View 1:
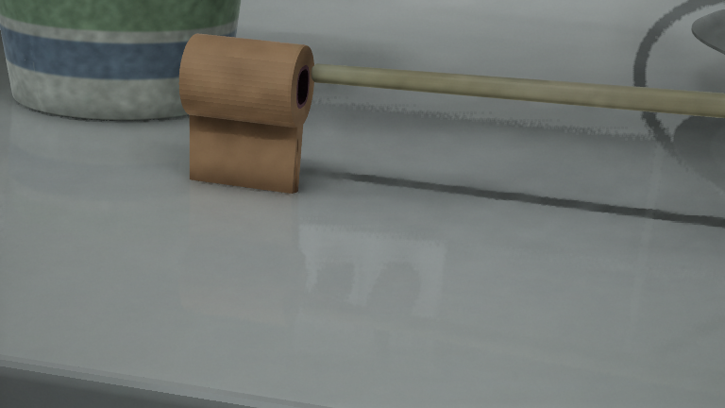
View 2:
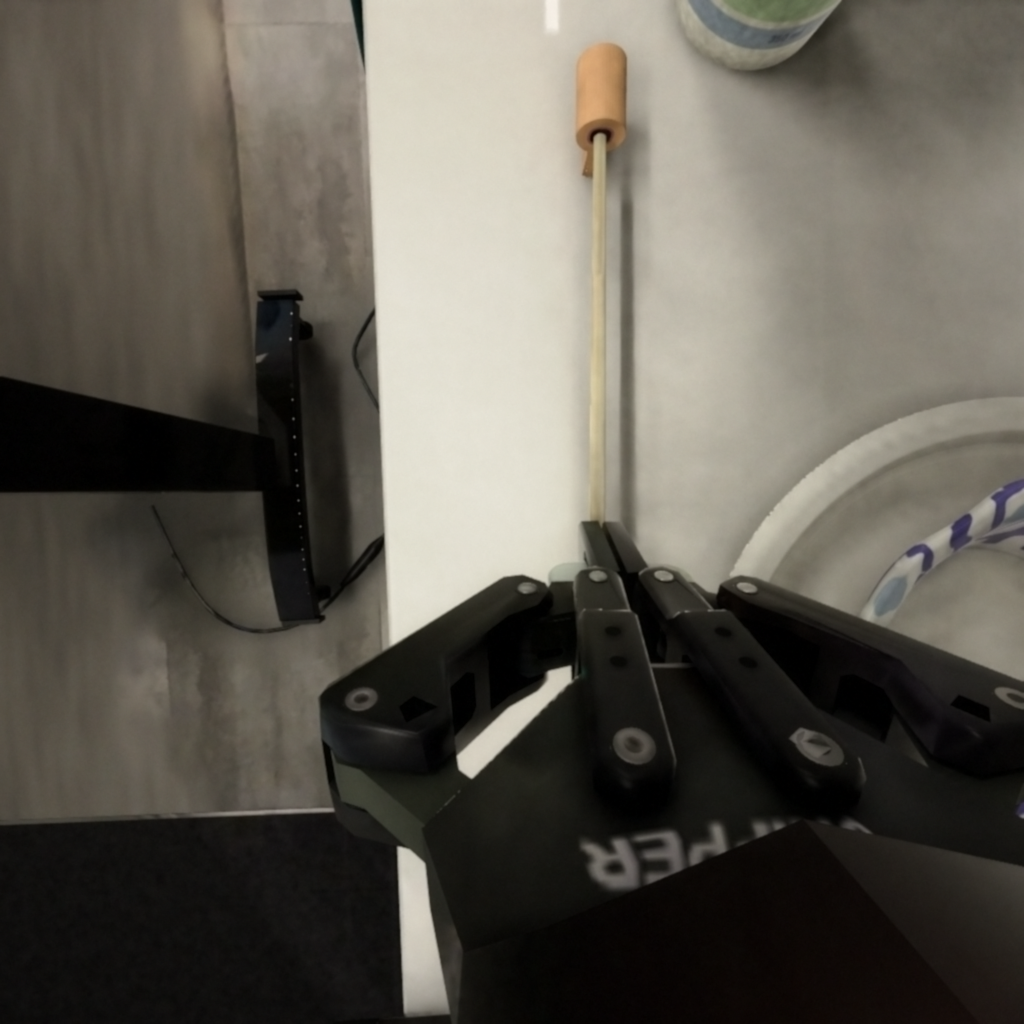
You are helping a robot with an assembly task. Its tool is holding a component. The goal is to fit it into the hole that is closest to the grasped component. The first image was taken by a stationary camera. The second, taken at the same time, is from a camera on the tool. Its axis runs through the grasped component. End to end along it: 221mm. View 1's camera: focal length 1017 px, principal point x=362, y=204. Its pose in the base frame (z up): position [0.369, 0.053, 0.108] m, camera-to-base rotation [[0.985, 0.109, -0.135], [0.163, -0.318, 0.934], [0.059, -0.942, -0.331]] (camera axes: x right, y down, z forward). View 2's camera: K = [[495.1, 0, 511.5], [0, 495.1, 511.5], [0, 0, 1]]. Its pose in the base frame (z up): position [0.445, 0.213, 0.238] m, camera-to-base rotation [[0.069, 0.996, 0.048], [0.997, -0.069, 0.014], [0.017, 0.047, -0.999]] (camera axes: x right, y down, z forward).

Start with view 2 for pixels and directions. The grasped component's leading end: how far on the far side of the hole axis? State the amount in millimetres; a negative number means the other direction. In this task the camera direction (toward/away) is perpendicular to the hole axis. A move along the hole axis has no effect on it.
-3.4
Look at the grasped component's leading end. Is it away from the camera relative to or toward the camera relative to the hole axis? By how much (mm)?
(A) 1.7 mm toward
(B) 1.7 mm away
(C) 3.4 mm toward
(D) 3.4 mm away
C
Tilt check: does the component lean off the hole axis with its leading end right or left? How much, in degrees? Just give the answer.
0°
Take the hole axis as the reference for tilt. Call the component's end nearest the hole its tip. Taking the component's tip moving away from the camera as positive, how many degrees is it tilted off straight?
2°
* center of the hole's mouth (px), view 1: x=303, y=86
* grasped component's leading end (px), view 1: x=312, y=72
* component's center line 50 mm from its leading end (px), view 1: x=560, y=92
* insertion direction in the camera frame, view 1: [-0.97, -0.13, 0.20]
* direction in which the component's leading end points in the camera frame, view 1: [-0.97, -0.10, 0.21]
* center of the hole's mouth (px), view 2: x=600, y=136
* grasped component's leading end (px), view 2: x=599, y=136
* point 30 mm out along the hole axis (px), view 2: x=599, y=225
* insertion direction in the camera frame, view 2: [0.01, -1.00, -0.05]
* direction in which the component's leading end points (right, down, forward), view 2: [0.00, -1.00, -0.02]
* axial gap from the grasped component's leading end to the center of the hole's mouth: 2.2 mm
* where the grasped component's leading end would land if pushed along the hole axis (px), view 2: x=600, y=129
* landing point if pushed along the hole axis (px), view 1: x=302, y=71
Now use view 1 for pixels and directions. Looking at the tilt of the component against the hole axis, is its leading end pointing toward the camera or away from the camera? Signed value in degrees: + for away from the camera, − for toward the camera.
0
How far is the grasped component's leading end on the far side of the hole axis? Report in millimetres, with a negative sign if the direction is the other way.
-1.5
